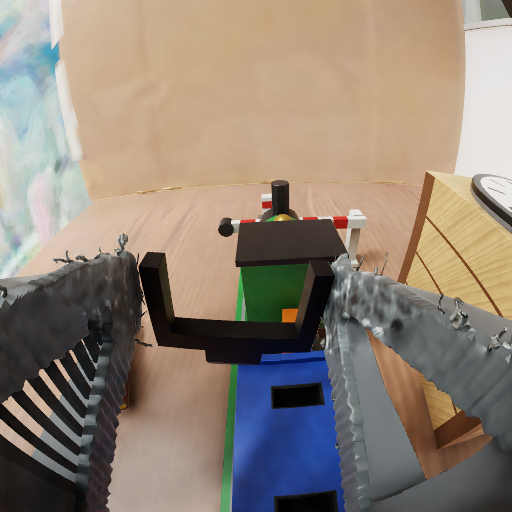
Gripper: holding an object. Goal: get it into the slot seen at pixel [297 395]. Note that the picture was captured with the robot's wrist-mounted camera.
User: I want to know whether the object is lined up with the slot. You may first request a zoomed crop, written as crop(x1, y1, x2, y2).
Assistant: crop(120, 210, 350, 440)
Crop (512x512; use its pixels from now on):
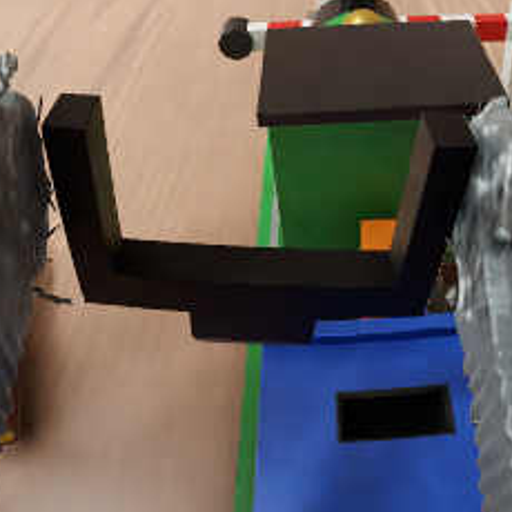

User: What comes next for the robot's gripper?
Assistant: Tilt the object's tail end 8.0° left and 3.8° to the near side, pivoting on its leading end. Shift the object 25.4 mm right and 4.9 mm to the near side. Then push it straight in.

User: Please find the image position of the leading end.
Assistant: x=252, y=329

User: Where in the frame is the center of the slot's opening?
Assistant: x=394, y=413

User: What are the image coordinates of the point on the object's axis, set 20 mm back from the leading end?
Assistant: x=255, y=250

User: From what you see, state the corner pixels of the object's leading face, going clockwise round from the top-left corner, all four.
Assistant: x=198, y=309, x=308, y=314, x=310, y=348, x=194, y=343

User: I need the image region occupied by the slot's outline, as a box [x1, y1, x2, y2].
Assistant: [341, 388, 450, 437]

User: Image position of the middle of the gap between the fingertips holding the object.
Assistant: x=258, y=164

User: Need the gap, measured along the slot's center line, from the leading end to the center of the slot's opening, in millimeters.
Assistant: 29.1

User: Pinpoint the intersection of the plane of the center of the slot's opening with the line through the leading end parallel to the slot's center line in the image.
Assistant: x=270, y=400

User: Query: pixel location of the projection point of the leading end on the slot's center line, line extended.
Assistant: x=406, y=344
